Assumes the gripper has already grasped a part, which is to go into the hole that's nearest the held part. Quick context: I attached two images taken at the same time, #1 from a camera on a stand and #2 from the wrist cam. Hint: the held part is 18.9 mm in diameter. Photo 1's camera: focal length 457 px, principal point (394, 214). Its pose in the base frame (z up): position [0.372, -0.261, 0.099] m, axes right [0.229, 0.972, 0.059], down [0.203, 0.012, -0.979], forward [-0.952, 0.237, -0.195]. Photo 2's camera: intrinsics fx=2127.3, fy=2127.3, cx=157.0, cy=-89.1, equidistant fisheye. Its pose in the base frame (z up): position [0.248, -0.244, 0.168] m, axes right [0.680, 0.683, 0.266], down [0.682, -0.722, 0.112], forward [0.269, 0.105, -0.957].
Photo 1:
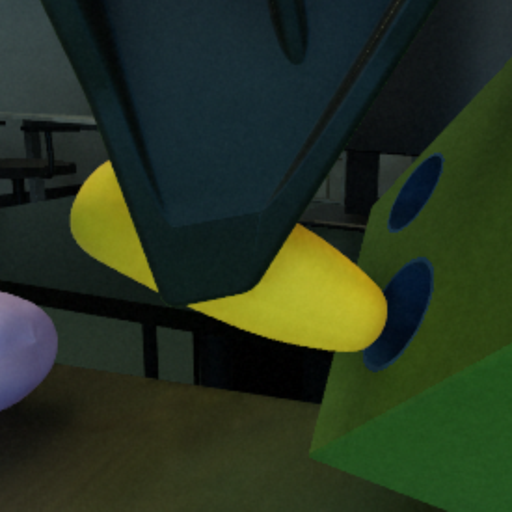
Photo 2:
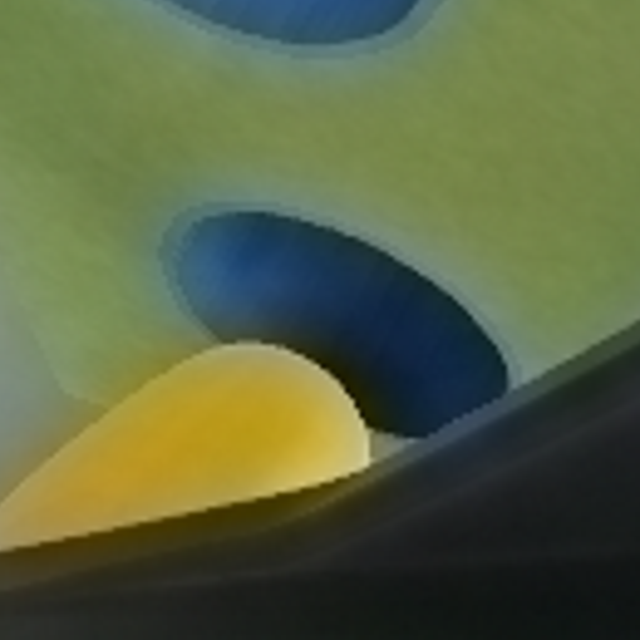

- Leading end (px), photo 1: (381, 327)
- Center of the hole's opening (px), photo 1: (396, 311)
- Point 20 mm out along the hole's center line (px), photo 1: (295, 258)
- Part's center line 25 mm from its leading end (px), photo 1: (245, 263)
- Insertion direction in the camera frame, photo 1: [0.81, 0.50, 0.30]
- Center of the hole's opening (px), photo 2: (339, 331)
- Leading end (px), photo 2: (310, 378)
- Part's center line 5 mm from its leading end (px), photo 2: (260, 446)
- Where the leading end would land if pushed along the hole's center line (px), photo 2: (322, 356)
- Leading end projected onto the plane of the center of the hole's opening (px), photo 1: (388, 330)
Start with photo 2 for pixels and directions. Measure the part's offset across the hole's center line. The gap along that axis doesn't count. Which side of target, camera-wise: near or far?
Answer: Far.
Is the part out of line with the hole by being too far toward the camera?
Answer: No
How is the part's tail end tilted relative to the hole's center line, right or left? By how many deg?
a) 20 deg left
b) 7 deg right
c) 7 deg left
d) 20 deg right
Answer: c
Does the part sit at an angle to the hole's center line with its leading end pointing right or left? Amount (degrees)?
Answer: 7 deg right
